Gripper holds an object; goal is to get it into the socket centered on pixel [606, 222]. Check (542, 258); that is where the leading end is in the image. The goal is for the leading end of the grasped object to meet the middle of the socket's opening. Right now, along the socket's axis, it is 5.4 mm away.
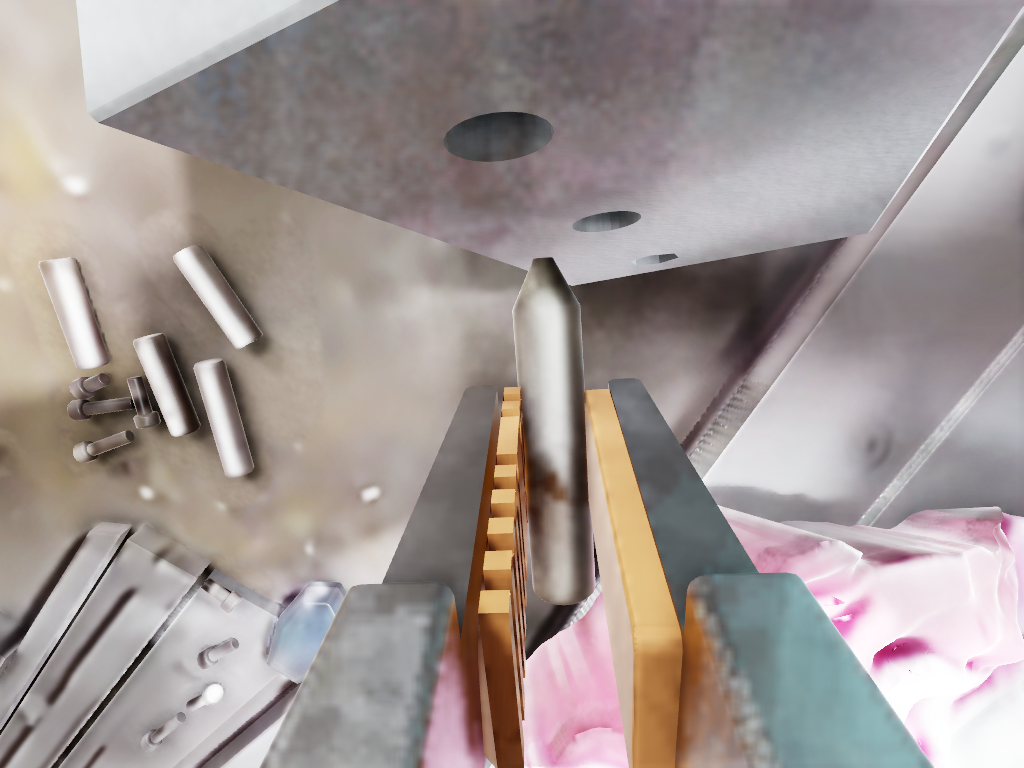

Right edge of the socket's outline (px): (641, 217)
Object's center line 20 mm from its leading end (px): (553, 418)
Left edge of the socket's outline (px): (571, 226)
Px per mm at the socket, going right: 7.6
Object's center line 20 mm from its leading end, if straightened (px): (559, 421)

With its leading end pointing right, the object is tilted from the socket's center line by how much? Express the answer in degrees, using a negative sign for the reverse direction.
3

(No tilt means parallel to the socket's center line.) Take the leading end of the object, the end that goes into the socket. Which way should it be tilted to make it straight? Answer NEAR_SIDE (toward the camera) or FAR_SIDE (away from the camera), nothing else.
FAR_SIDE

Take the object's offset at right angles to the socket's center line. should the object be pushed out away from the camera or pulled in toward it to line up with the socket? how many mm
pushed out away from the camera, 7.7 mm

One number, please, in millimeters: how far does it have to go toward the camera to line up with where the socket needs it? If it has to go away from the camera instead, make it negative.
-7.7 mm
